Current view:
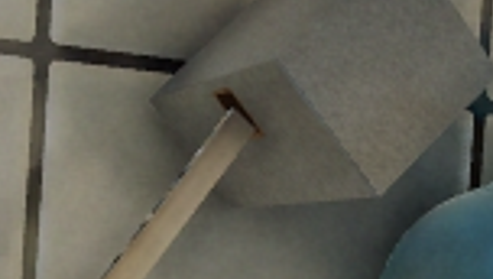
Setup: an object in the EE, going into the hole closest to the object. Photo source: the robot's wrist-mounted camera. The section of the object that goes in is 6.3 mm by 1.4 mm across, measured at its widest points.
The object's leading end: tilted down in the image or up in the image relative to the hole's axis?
Up

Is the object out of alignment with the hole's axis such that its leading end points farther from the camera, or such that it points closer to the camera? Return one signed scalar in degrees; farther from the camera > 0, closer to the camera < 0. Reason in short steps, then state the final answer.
If it were straight, the object would be seen about 60° from end-on
It's seen about 59° from end-on
Its rear end leans 60 - 59 = 1° closer to the camera, so its leading end points farther from the camera
Final answer: +1

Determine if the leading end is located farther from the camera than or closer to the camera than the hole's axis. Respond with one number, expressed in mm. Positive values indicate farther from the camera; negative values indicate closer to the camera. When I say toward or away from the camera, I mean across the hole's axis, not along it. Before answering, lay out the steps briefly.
Leading end at (243, 119), hole at (238, 113)
Gap along the axis ≈ 1.1 mm
Pushed straight in, it lands at (247, 115)
Its miss has a component of 5.0 px closer to the camera
Scale that way ≈ 2.75 px/mm
Offset = 5.0 / 2.75 = 1.8 mm
Final answer: -1.8
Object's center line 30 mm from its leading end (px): (154, 235)
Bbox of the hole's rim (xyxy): [215, 91, 261, 135]
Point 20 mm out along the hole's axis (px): (168, 181)
